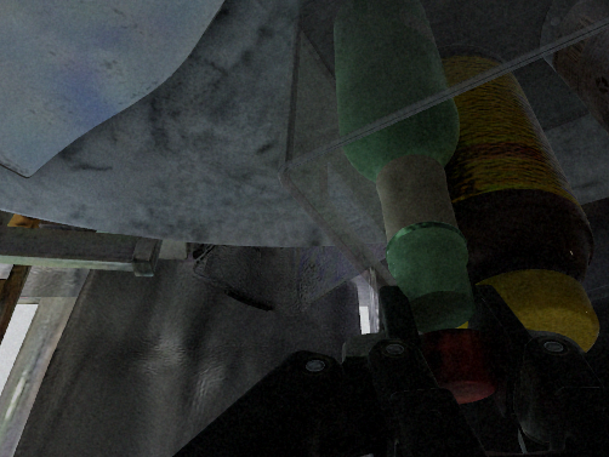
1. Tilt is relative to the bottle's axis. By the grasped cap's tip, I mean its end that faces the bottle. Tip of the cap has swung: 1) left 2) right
2

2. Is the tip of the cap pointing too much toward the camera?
Yes
